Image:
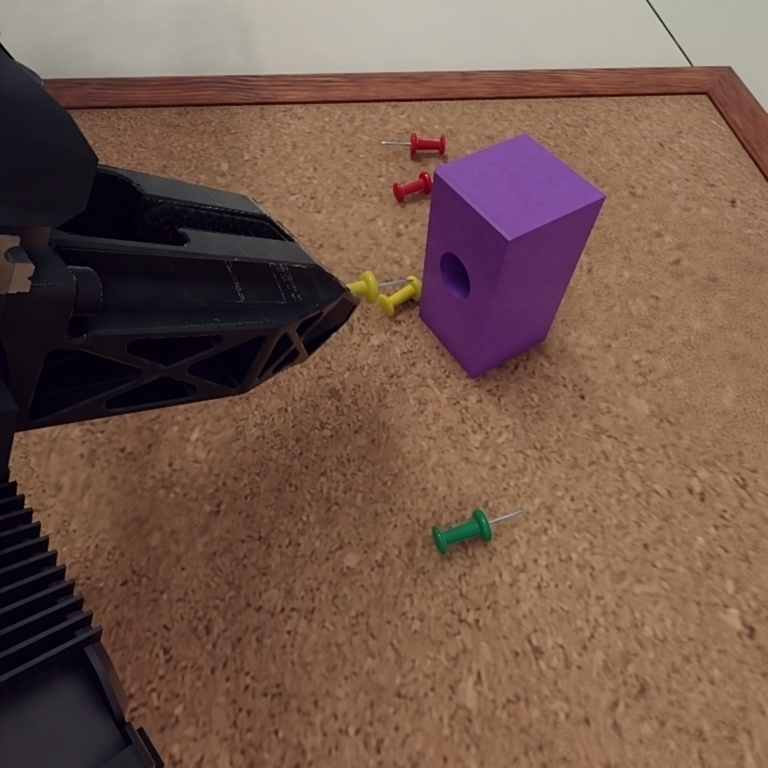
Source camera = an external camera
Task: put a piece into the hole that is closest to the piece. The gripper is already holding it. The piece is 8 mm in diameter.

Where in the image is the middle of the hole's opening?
(454, 276)
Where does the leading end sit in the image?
(414, 279)
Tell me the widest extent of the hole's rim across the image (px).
51 px
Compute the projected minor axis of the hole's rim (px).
25 px
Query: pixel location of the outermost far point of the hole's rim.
(443, 280)
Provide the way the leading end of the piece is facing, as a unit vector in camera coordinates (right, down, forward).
[0.92, -0.23, 0.32]
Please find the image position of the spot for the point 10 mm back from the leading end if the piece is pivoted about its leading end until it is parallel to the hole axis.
(380, 295)
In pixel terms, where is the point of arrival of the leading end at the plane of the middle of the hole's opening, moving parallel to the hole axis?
(443, 266)
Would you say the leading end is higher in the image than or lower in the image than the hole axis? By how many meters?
higher, 0.0033 m
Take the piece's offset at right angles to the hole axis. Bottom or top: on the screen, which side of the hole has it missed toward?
top
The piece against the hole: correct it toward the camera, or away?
toward the camera
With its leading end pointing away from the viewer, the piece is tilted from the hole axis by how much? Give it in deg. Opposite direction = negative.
0
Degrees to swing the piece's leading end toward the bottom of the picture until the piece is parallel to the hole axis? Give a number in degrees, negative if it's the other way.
-13
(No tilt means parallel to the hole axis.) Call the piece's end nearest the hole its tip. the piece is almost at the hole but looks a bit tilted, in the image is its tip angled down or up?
its tip is angled down.
